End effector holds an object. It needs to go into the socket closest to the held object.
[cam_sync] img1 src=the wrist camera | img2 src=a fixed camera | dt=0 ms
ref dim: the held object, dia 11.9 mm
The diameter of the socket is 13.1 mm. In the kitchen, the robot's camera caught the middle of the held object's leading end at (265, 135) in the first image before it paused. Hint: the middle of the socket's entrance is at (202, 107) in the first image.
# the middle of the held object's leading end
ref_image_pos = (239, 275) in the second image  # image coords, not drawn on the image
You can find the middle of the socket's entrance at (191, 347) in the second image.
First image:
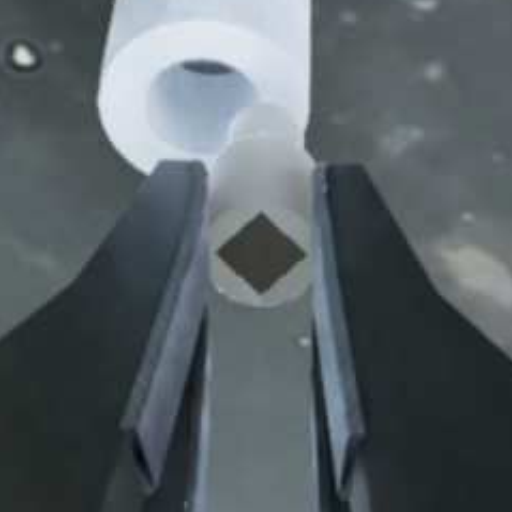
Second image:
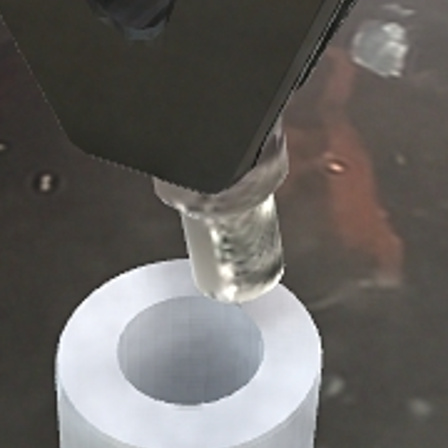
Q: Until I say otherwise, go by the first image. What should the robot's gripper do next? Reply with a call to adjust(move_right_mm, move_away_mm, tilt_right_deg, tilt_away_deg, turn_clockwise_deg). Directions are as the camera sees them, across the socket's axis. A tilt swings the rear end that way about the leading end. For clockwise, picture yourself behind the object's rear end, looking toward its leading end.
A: adjust(-7.3, -0.6, 0, 12, 0)
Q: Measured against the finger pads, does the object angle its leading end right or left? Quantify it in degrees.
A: 0°
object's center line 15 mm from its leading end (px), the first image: (263, 202)
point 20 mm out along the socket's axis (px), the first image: (189, 228)
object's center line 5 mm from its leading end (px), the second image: (232, 232)
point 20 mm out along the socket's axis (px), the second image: (195, 176)
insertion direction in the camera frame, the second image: [-0.11, 0.82, 0.55]
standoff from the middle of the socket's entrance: 3.3 mm
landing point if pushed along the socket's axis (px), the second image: (238, 301)
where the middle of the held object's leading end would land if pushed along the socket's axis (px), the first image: (266, 117)
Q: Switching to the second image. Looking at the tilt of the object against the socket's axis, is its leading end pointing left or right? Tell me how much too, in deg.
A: 10° right
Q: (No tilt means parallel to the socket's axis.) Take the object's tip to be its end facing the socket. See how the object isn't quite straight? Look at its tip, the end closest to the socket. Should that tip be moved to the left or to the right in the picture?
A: Left
